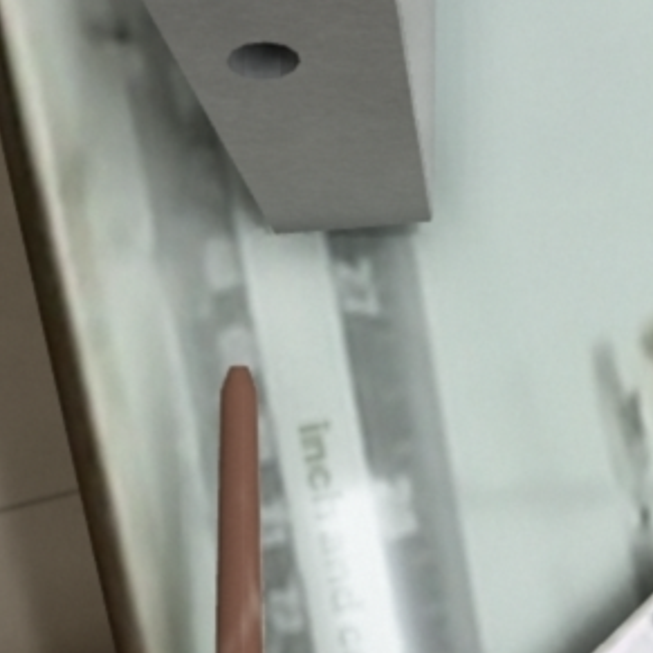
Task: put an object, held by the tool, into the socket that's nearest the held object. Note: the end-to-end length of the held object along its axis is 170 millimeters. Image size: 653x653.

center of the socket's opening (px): (263, 61)
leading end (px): (238, 366)
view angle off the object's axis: 82 degrees
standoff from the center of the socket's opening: 23.4 mm
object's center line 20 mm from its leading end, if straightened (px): (239, 607)
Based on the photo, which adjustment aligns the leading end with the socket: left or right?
right
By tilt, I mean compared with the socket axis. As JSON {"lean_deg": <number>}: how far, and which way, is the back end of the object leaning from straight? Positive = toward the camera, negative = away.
{"lean_deg": -5}
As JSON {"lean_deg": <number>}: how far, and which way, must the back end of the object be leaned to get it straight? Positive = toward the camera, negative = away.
{"lean_deg": 5}
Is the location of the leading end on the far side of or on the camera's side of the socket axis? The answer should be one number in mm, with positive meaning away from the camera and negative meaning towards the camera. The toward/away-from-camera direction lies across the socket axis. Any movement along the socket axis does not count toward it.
+1.7
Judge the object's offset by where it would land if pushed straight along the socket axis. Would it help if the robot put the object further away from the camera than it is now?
No
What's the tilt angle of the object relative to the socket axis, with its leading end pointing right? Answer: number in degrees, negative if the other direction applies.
0
